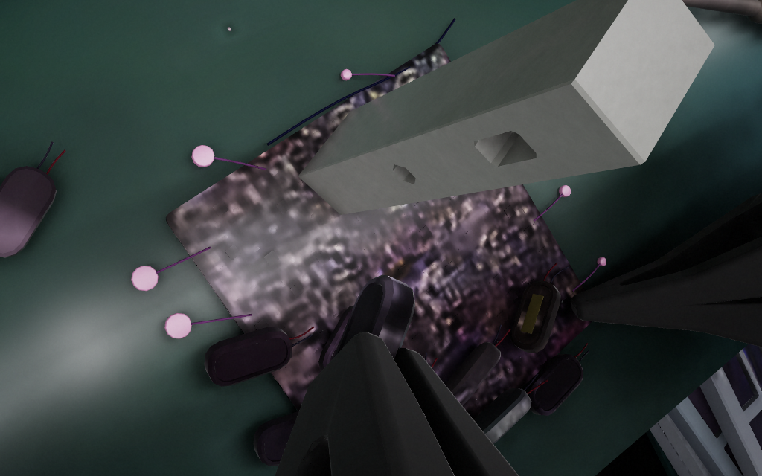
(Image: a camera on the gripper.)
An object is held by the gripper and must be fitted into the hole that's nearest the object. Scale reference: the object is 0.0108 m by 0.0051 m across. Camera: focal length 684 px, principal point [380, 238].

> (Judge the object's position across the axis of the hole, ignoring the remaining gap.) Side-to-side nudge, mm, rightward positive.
2.4 mm
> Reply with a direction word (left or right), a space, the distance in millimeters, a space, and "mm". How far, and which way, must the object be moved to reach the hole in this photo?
right 2.4 mm
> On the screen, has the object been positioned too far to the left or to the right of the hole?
It has been positioned too far to the left.
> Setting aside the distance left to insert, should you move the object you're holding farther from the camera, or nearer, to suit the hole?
Farther
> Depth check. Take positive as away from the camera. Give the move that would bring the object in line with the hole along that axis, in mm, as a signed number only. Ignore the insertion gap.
+2.3
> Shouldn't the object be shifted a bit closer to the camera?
No
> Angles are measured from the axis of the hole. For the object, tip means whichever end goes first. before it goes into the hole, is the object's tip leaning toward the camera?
yes
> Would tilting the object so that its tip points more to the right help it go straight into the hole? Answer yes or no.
yes
